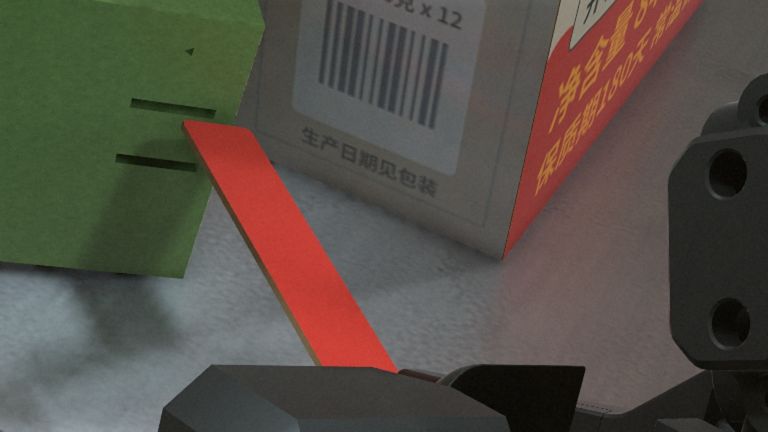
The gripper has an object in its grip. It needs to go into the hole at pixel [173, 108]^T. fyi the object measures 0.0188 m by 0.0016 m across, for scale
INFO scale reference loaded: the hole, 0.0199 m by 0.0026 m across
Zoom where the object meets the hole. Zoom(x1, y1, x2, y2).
zoom(70, 80, 420, 430)
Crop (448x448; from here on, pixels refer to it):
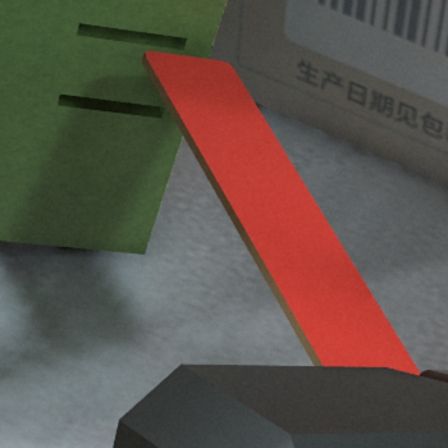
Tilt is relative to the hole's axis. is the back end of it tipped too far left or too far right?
right
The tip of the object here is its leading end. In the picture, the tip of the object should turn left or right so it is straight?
right
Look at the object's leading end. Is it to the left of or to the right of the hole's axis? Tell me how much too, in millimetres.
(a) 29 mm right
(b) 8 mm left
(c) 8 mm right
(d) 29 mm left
c
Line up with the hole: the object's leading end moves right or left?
Left
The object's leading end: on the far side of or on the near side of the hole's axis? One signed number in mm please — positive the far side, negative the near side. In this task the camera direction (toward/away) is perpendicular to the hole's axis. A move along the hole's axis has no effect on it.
1
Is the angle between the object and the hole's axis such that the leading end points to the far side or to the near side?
Near side
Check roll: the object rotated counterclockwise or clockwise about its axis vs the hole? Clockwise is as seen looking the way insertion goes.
Clockwise
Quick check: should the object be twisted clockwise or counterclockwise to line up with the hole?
counterclockwise
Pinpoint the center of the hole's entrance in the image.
x=132, y=36
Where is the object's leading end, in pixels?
x=184, y=59
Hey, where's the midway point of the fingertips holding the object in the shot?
x=358, y=405
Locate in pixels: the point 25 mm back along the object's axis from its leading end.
x=239, y=152
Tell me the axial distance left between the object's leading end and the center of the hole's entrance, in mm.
8
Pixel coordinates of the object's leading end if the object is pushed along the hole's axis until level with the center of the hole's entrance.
x=179, y=33
